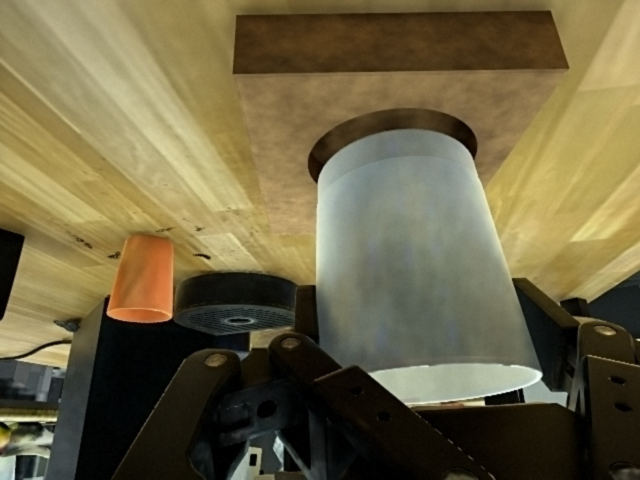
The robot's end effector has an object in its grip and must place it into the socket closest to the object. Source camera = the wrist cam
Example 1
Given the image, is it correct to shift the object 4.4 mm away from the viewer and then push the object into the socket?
No. That move goes the wrong way. Swing the object's tail end 5 degrees away from the viewer, pivoting on its leading end. Shift the object 4.4 mm toward the viewer. Then guide it straight in.
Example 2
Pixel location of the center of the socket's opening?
[390, 163]
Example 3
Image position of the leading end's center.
[393, 180]
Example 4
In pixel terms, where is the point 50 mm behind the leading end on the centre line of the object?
[410, 292]
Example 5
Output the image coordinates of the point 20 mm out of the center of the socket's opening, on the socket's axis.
[395, 206]
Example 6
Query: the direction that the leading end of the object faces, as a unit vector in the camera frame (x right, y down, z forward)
[-0.04, -0.88, 0.47]
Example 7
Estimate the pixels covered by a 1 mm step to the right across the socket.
2.5
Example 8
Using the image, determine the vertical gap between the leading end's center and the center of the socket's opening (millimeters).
5.5 mm
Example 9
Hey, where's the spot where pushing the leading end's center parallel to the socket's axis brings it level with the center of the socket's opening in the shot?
[392, 168]
